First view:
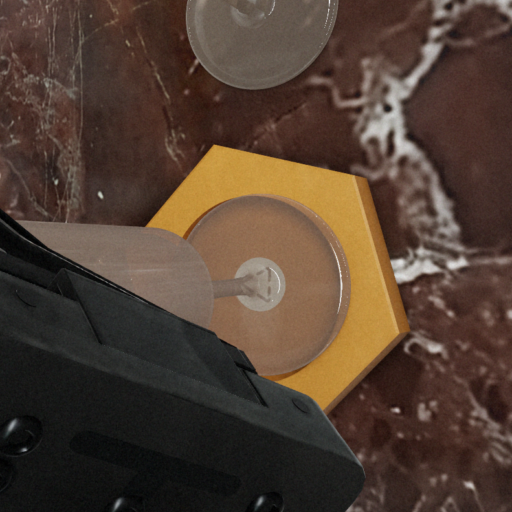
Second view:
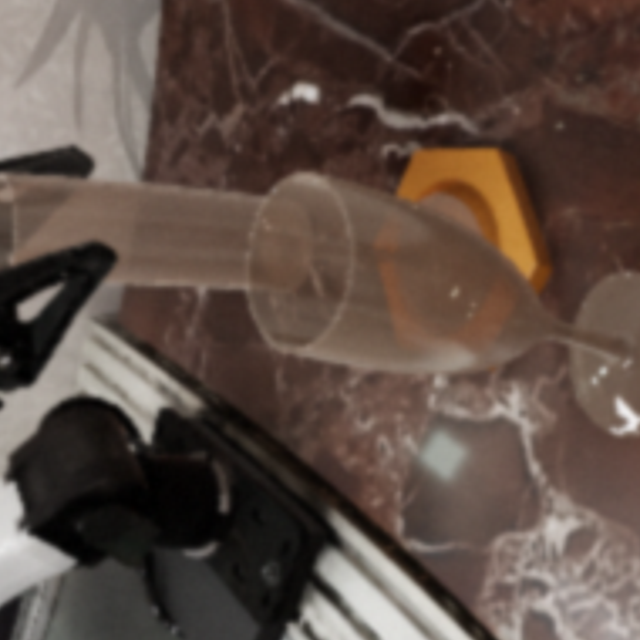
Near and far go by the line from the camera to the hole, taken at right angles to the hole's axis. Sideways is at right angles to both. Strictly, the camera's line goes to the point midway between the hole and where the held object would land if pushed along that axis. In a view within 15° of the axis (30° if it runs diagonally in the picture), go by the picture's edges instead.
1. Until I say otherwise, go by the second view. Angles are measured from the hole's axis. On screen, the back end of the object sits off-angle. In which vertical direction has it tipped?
Down
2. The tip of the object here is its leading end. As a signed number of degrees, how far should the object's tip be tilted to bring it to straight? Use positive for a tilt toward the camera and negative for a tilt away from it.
-2°
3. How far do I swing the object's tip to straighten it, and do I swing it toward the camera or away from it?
2°, away from the camera
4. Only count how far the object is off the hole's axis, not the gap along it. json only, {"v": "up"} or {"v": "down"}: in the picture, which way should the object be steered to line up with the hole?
{"v": "up"}
